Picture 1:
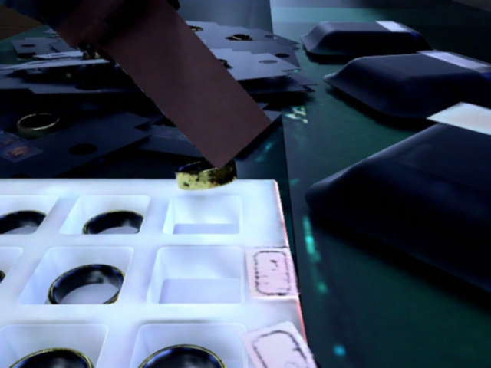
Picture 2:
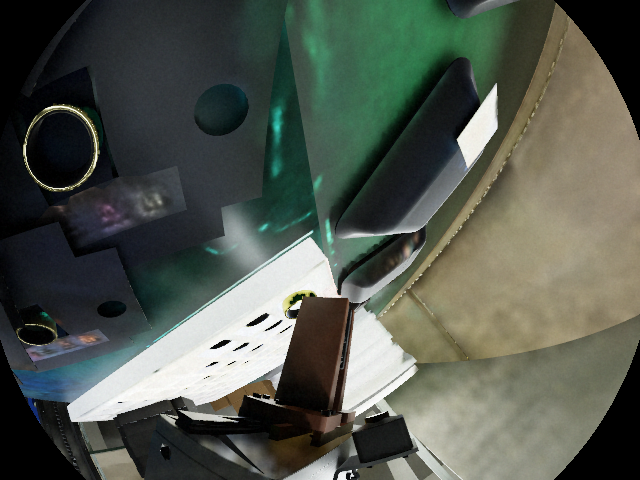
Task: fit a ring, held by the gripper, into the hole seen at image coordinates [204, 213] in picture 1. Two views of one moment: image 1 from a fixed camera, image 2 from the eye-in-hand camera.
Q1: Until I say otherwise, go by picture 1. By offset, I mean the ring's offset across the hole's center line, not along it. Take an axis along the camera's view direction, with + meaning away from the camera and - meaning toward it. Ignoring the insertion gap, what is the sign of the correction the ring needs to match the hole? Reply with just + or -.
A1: -

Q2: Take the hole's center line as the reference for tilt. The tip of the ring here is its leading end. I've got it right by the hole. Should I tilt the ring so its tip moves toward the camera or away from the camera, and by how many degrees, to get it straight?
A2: Tip away from the camera, 15°

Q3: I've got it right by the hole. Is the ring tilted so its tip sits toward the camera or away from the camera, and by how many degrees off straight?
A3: Tip toward the camera, 15°

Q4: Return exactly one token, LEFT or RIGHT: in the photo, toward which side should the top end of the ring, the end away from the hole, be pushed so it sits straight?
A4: RIGHT

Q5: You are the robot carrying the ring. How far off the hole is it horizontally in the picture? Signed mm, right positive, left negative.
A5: +1.5 mm
